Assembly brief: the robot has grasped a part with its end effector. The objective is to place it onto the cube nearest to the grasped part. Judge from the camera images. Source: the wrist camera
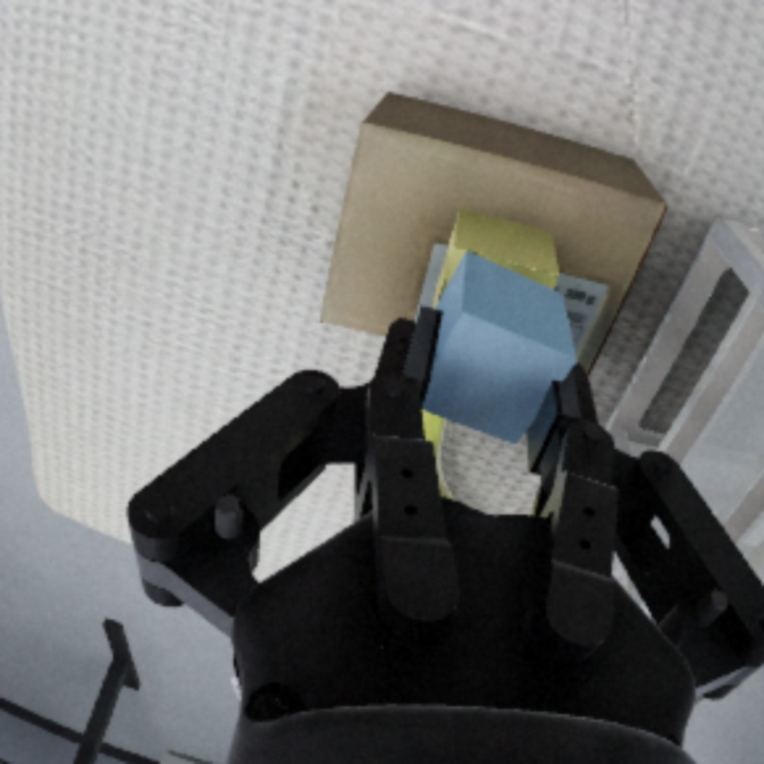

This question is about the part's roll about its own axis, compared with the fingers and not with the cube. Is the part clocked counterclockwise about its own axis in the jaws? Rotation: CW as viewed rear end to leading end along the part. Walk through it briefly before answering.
Across its leading end, its midline runs from (442, 293) to (536, 334)
Square in the fingers, that would run from (438, 301) to (540, 327)
So it's rolled about 11° clockwise
=> No

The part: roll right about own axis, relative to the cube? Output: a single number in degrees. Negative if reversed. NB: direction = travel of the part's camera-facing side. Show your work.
Across its leading end, its midline runs from (442, 293) to (536, 334)
Matched to the cube, that would run from (438, 301) to (540, 327)
So it's rolled about 10° right
=> +10

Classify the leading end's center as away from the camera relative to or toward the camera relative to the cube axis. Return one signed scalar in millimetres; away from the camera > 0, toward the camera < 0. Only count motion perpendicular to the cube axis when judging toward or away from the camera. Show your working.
Leading end at (490, 314), cube at (491, 307)
Gap along the axis ≈ 8.5 mm
Pushed straight on, it lands at (490, 301)
Its miss has a component of 5.9 px toward the camera
Scale that way ≈ 2.66 px/mm
Offset = 5.9 / 2.66 = 2.2 mm
=> -2.2

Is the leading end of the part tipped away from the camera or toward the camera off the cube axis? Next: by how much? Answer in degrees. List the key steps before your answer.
Leading end at (490, 314)
30 mm back along its center line: (491, 372)
If it were straight, that would be at (490, 370)
The difference has a component of 2.1 px away from the camera
At about 2.96 px/mm, that's 2.1 / 2.96 = 0.7 mm
Its rear end leans asin(0.7 / 30) = 1° that way, so its leading end points toward the camera
=> 1° toward

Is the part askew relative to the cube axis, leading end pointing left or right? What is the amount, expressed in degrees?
0°

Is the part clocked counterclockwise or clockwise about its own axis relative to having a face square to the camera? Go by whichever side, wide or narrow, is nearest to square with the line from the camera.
Clockwise
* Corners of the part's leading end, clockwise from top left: (466, 249), (563, 293), (511, 372), (419, 334)
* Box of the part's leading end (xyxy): [419, 249, 563, 372]
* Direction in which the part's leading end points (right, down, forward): [0.00, -0.52, 0.85]
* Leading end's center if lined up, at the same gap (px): (491, 320)
